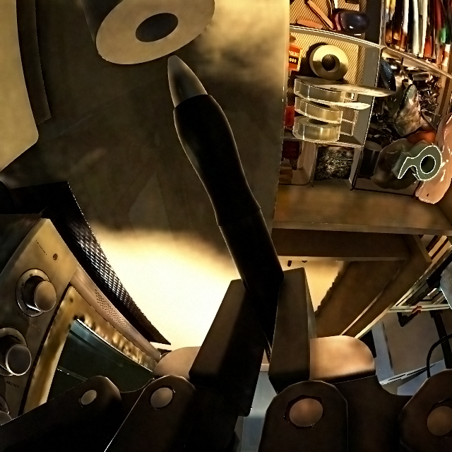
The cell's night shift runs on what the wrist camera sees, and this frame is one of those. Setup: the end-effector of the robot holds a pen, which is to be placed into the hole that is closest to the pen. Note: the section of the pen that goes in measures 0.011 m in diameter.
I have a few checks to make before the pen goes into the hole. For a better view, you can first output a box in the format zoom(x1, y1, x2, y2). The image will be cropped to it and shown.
zoom(40, 0, 260, 220)
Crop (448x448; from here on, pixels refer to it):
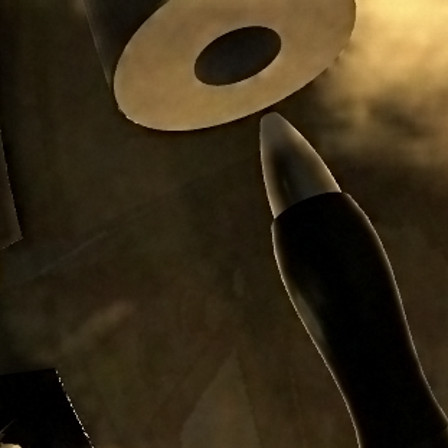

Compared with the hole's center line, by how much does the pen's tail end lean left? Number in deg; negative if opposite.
2

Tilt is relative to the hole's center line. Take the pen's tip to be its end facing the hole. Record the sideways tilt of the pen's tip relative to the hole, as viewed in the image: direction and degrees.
Right, 2°

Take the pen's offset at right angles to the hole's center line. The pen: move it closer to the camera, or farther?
Farther

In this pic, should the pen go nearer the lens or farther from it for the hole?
Farther

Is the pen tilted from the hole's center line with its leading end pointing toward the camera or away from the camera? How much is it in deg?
Away, 3°
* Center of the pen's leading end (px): (269,116)
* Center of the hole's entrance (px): (238,57)
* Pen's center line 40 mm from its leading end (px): (379,380)
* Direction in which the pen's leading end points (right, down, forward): [-0.37, -0.91, -0.20]
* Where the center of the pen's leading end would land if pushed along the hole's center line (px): (235,49)
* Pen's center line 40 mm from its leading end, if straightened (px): (389,374)
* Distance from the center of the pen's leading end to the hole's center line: 0.2 cm
